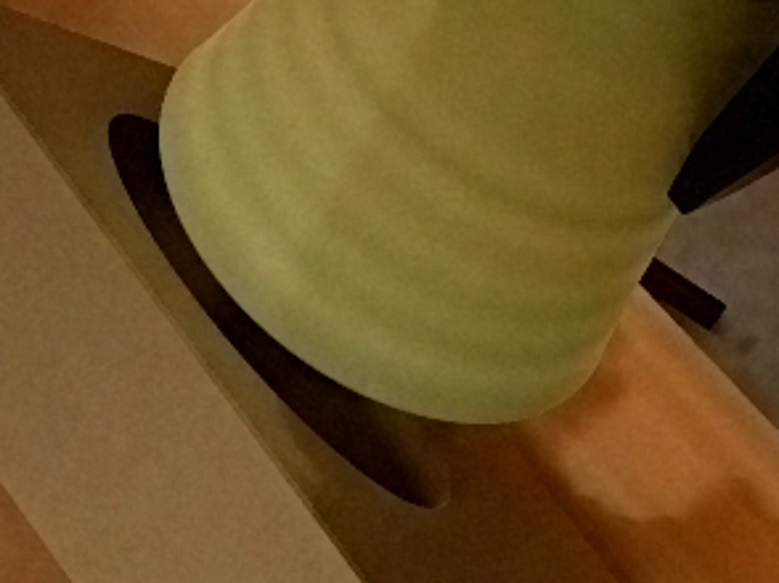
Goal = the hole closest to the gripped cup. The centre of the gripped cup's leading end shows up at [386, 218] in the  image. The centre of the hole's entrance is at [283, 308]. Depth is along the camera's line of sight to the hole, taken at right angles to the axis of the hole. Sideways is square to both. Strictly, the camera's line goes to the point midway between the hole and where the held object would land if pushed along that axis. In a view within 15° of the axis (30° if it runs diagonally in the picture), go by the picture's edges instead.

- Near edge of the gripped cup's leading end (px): [274, 344]
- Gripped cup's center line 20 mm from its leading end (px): [454, 131]
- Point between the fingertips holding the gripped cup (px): [569, 28]
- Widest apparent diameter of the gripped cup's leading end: 512 px
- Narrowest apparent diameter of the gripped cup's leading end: 316 px
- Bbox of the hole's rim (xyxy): [108, 114, 449, 508]
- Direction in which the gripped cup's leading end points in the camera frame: [-0.38, 0.50, 0.78]
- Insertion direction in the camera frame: [-0.70, 0.58, 0.42]
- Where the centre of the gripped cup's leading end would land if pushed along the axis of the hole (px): [282, 308]
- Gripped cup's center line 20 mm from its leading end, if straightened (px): [487, 131]

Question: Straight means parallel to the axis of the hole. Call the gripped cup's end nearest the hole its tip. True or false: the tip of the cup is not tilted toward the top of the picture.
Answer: True

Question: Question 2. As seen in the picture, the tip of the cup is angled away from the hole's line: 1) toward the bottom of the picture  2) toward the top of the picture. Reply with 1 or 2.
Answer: 1

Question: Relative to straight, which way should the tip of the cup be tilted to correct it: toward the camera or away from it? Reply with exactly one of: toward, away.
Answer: toward

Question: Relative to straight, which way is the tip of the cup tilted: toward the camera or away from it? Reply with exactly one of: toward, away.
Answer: away

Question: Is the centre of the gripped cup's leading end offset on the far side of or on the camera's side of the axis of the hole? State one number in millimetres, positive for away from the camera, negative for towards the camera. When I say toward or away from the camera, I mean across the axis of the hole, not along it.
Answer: -0.5
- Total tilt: 28°
